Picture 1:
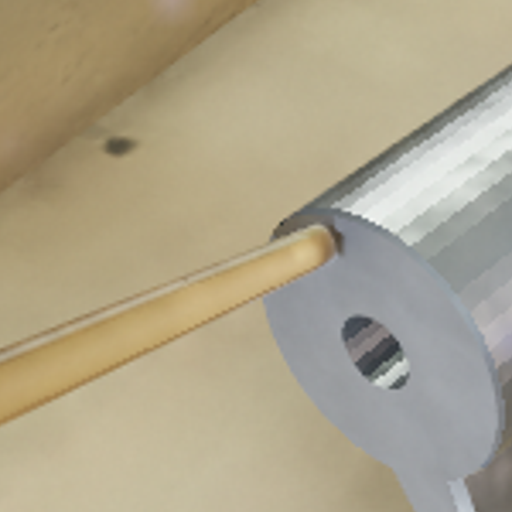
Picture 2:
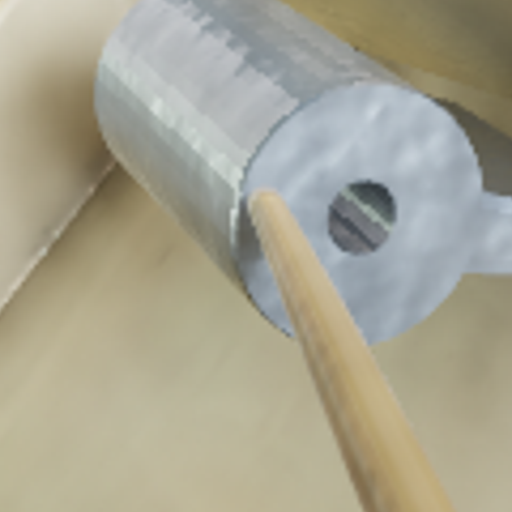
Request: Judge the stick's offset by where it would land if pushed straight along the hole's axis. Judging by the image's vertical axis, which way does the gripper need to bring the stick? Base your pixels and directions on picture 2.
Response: Down
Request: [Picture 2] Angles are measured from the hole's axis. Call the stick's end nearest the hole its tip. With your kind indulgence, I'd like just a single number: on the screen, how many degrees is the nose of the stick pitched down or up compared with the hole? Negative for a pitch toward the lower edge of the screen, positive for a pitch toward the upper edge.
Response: +4.5°
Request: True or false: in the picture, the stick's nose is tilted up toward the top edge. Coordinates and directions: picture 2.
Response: True
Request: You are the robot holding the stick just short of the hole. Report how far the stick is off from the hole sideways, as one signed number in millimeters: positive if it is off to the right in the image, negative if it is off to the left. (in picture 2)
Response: -10 mm
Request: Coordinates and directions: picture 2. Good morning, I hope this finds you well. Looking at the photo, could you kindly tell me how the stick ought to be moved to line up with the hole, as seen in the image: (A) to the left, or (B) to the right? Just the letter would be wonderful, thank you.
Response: B
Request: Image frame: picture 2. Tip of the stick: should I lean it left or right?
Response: Left.
